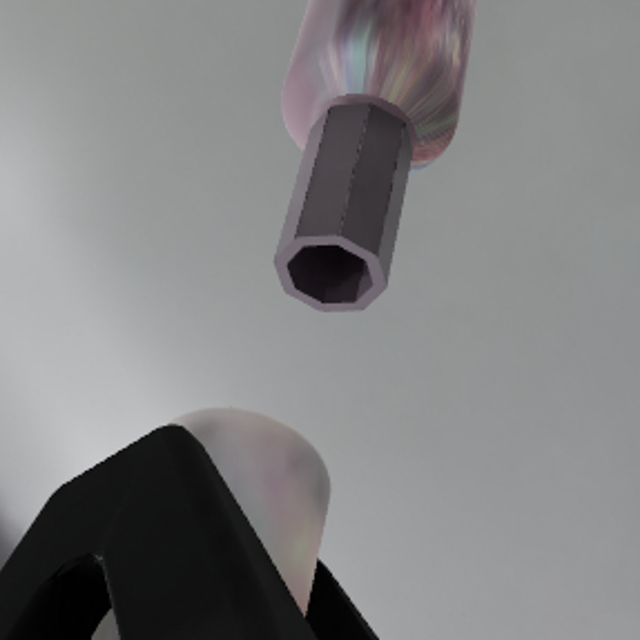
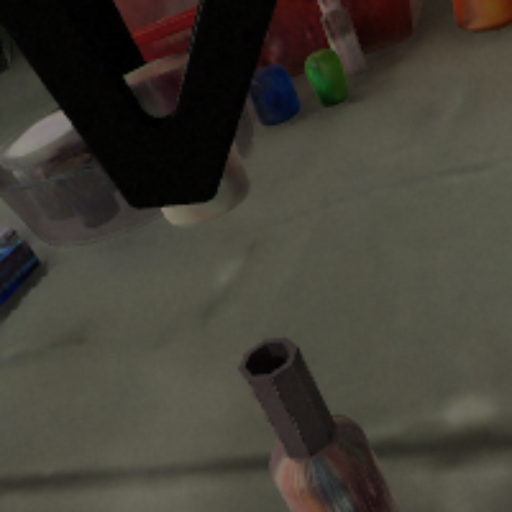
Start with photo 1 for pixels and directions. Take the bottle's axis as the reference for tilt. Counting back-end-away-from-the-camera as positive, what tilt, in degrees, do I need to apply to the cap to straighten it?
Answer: 3 degrees
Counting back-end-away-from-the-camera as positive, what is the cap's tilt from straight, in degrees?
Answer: -3 degrees
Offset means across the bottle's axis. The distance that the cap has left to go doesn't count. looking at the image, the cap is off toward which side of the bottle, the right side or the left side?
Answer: the left side
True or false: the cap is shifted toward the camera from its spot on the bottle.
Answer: True
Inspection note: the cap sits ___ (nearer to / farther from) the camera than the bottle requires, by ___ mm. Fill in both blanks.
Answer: Nearer to, 6.9 mm
